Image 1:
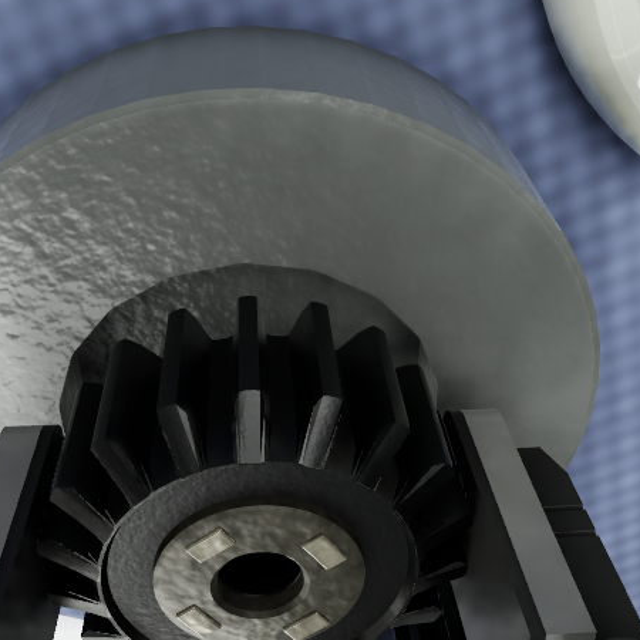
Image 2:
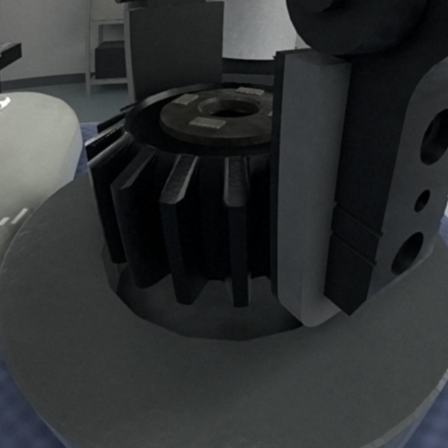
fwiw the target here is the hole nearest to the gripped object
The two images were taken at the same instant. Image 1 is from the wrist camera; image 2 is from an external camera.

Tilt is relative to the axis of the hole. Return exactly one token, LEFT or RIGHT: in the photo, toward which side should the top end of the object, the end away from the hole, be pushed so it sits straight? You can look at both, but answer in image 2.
RIGHT

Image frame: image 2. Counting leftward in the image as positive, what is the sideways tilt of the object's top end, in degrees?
2.2°

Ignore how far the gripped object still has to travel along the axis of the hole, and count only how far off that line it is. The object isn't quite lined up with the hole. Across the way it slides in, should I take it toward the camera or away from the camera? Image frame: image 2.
toward

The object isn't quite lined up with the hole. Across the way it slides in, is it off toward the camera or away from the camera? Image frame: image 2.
away

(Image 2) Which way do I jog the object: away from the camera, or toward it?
toward
